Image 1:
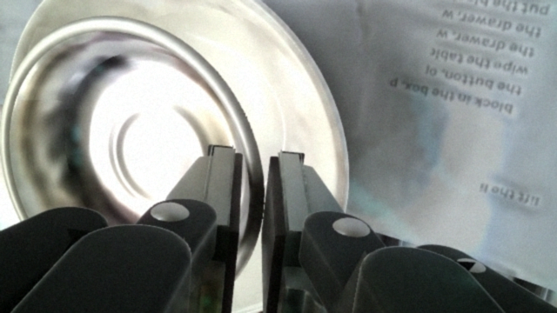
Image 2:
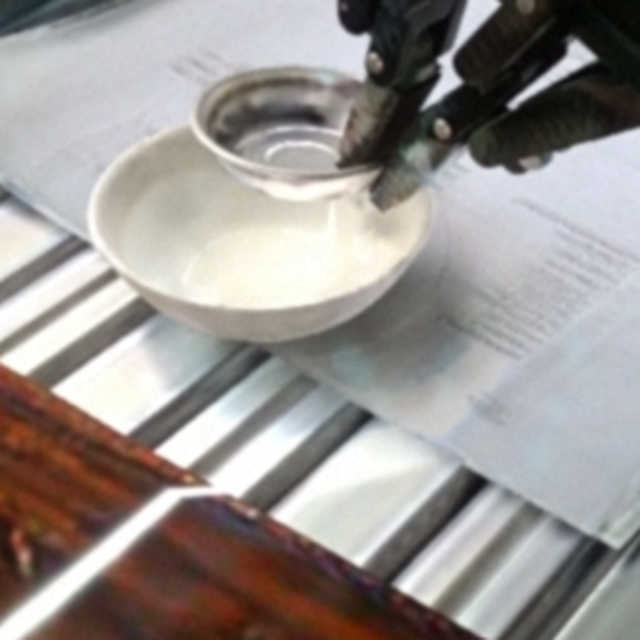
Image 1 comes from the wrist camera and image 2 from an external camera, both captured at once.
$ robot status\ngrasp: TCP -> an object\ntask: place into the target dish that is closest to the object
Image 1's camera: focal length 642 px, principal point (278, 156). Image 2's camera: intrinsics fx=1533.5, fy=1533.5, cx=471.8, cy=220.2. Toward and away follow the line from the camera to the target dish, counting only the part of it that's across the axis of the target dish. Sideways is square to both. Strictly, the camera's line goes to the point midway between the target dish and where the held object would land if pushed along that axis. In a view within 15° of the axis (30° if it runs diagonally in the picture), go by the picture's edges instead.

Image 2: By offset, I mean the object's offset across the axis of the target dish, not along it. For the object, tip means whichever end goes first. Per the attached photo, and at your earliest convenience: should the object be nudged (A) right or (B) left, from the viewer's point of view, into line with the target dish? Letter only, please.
B

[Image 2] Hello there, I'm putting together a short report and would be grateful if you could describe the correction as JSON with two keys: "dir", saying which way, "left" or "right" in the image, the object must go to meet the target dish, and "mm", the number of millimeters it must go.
{"dir": "left", "mm": 12.1}

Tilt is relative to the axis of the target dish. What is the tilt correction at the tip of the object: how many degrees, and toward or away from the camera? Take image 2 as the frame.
4° away from the camera

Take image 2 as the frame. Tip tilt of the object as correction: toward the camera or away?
As correction, the tip should be tilted 4° away from the camera.

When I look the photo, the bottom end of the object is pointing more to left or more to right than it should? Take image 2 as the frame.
left
